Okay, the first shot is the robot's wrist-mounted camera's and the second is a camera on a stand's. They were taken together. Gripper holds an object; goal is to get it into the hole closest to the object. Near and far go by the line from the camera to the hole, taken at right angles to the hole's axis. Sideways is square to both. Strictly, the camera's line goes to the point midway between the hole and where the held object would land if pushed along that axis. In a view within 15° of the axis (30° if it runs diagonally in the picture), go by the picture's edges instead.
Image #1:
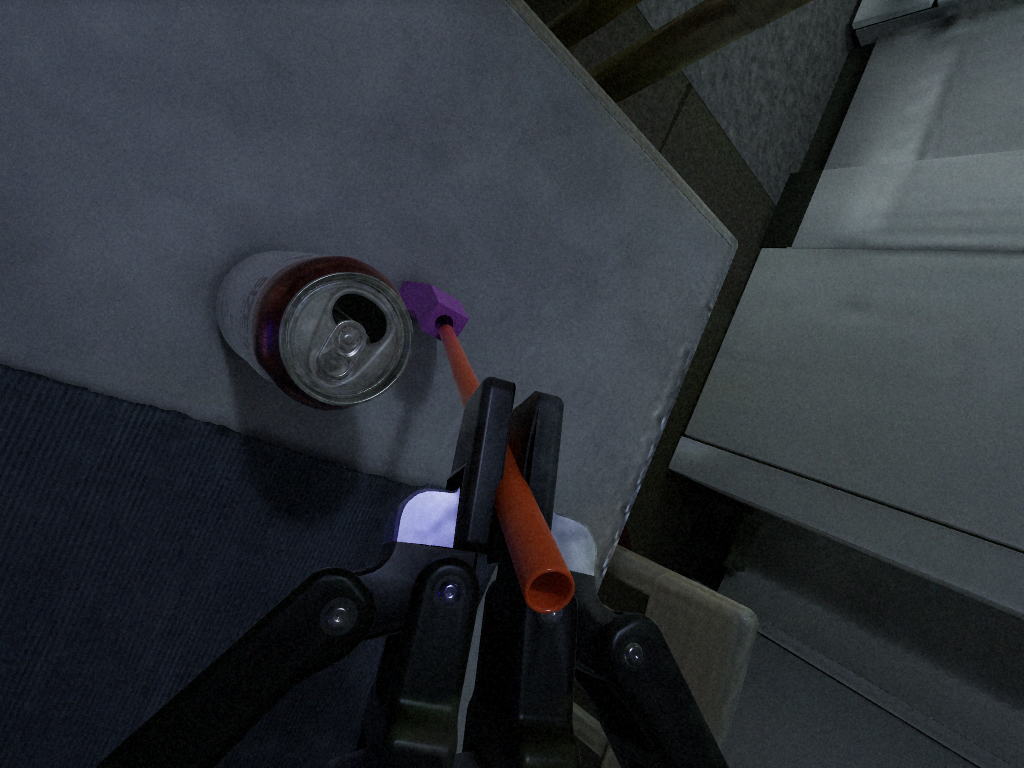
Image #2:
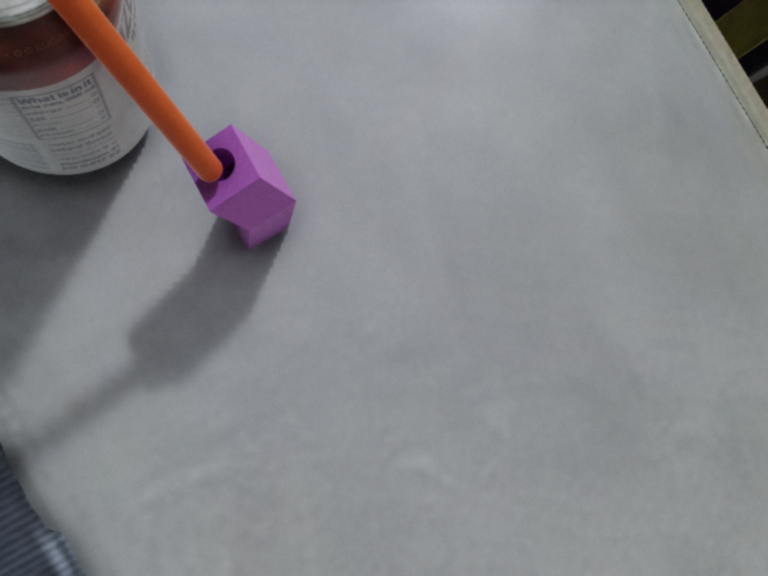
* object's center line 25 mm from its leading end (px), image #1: (449, 339)

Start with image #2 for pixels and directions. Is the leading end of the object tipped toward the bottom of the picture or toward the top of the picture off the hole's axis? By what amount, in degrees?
12° down

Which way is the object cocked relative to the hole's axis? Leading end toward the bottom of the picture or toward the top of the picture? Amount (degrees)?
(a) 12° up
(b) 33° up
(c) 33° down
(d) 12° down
d

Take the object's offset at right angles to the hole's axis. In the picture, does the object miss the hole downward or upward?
It misses downward in the picture.
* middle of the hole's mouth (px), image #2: (219, 164)
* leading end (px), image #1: (446, 331)
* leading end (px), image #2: (211, 171)
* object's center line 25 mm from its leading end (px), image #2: (176, 129)
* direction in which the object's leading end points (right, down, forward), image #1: [-0.19, -0.27, 0.95]
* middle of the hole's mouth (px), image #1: (444, 323)
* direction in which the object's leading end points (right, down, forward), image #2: [0.21, 0.35, 0.91]
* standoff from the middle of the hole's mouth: 4 mm
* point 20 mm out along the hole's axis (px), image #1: (449, 337)
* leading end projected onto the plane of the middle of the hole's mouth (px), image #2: (216, 174)
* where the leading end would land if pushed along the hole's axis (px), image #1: (445, 328)
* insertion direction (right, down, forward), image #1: [-0.26, -0.46, 0.85]
